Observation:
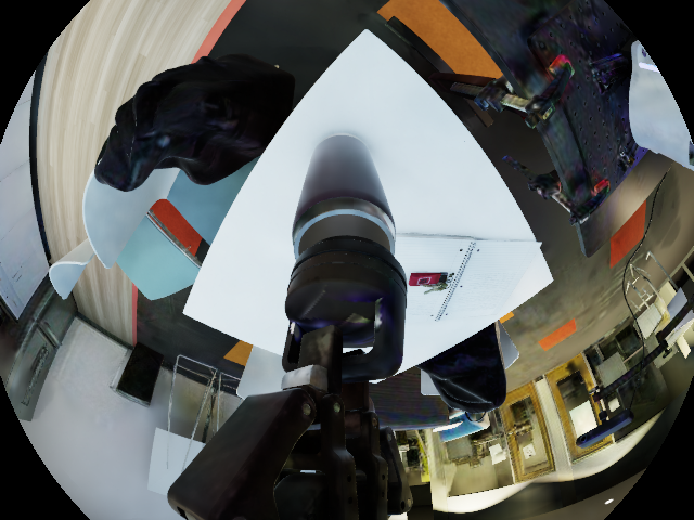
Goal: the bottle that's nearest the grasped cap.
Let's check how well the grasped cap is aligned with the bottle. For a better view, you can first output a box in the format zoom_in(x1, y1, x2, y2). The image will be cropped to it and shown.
zoom_in(220, 190, 420, 390)
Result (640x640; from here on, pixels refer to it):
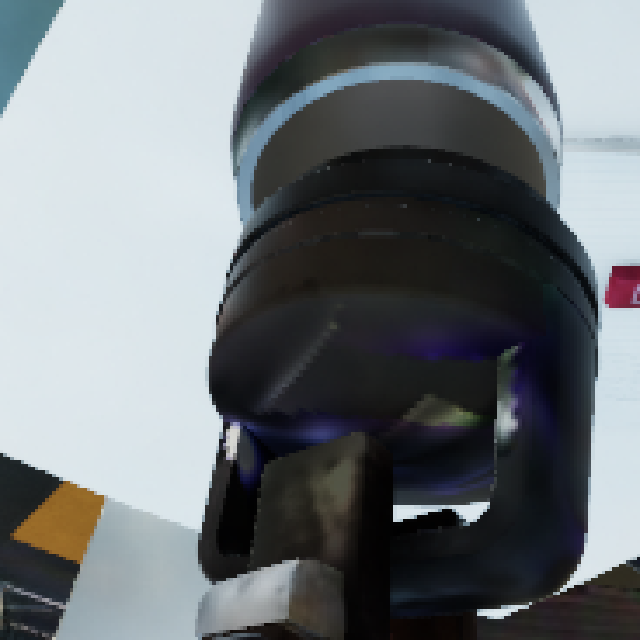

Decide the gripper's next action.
Swing the grasped cap's back end 8.2° to the right, pivoting on its leading end. Shift the grasped cap 3.4 mm to the left and 0.7 mm nearer to the camera. Then guide it straight in.

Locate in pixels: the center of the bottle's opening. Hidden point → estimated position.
[398, 204]

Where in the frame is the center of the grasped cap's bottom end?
[417, 273]

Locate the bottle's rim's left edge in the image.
[251, 211]

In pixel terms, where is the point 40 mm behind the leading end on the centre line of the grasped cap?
[395, 429]

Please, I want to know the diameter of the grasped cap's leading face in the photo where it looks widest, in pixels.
320 px

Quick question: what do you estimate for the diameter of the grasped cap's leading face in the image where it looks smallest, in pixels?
218 px

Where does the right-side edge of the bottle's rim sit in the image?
[546, 197]

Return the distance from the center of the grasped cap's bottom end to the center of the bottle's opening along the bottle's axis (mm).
22.6 mm

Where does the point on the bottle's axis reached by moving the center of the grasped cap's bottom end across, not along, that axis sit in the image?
[401, 271]

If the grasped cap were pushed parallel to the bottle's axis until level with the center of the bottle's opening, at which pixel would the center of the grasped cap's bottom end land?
[413, 205]

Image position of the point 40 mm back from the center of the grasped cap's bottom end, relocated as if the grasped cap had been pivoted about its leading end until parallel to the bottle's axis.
[425, 426]
